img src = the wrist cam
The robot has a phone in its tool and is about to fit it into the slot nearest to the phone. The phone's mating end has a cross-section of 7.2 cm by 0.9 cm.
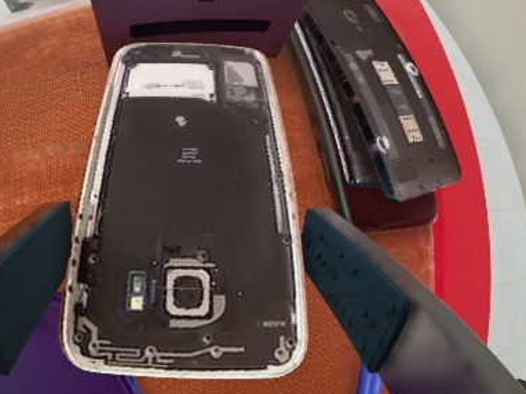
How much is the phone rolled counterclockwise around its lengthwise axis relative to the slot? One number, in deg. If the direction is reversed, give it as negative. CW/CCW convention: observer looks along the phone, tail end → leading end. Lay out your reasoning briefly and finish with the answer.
Across its leading end, its midline runs from (129, 49) to (253, 54)
Matched to the slot, that would run from (129, 48) to (253, 55)
So it's rolled about 1° counterclockwise
Answer: 1

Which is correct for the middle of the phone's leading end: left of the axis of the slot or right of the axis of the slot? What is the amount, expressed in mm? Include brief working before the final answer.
Leading end at (192, 49), slot at (202, 26)
Gap along the axis ≈ 16.0 mm
Pushed straight in, it lands at (186, 27)
Its miss has a component of 15.0 px left
Scale that way ≈ 1.96 px/mm
Offset = 15.0 / 1.96 = 7.7 mm
Answer: Left, 7.7 mm

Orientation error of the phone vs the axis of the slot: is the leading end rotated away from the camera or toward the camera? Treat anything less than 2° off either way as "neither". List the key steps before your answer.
If it were straight, the phone would be seen about 52° from end-on
It's seen about 33° from end-on
Its tail end leans 52 - 33 = 19° toward the camera, so its leading end points away from the camera
Answer: Away

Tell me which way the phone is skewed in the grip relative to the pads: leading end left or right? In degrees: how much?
Right, 1°
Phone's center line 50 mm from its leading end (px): (190, 119)
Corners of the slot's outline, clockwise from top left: (128, 25), (272, 20), (266, 32), (130, 38)
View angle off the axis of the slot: 48°
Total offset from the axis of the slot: 7.8 mm
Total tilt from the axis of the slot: 21°
